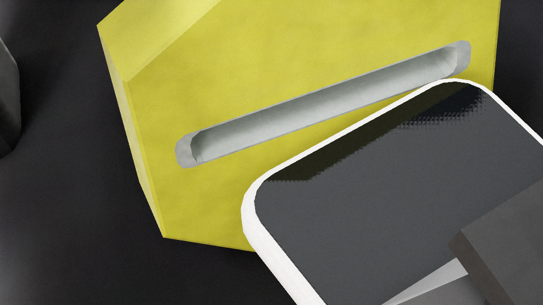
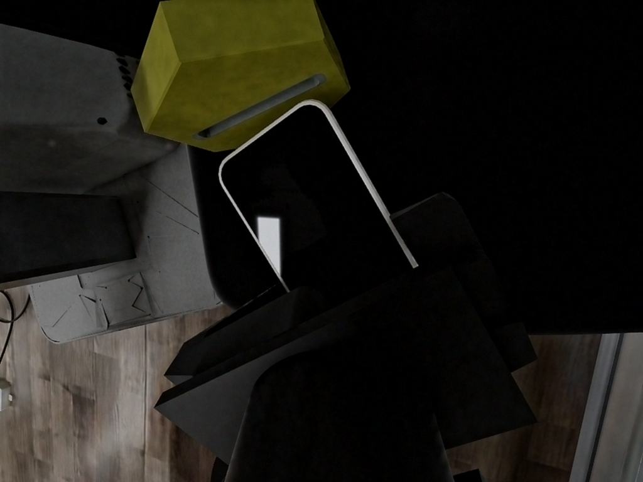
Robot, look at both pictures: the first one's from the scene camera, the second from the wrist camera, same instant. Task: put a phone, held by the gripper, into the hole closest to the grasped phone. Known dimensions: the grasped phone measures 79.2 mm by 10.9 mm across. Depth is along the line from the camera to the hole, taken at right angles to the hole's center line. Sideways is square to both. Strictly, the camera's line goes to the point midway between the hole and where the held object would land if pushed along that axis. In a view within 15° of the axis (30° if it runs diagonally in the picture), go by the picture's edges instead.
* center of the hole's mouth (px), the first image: x=327, y=103
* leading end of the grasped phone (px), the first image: x=347, y=134
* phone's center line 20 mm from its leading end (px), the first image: x=393, y=184
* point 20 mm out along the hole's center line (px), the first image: x=359, y=150
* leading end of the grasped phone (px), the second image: x=262, y=131
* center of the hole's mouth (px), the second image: x=255, y=110
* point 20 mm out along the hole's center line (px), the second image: x=266, y=142
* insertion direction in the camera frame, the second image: [-0.30, -0.95, -0.02]
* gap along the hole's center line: 13.0 mm
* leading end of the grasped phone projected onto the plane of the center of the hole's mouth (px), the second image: x=255, y=110
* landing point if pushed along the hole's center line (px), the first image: x=327, y=103

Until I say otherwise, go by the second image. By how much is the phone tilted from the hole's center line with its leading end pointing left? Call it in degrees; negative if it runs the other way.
14

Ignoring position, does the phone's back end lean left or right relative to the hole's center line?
right

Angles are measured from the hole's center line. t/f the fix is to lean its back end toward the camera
true

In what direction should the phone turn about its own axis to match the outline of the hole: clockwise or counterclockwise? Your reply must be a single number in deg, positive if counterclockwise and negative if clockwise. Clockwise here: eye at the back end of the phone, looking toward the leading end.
1

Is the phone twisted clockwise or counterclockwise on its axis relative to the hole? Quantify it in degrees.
clockwise, 1°

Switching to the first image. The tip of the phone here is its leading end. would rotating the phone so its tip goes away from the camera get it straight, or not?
yes

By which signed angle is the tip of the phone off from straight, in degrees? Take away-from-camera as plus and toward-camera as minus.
-11°

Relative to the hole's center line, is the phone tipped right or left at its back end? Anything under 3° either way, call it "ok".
right

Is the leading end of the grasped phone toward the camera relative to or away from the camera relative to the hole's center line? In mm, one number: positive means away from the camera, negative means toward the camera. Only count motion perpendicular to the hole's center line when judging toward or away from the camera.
0.2

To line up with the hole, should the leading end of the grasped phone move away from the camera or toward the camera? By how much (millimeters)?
toward, 0.2 mm
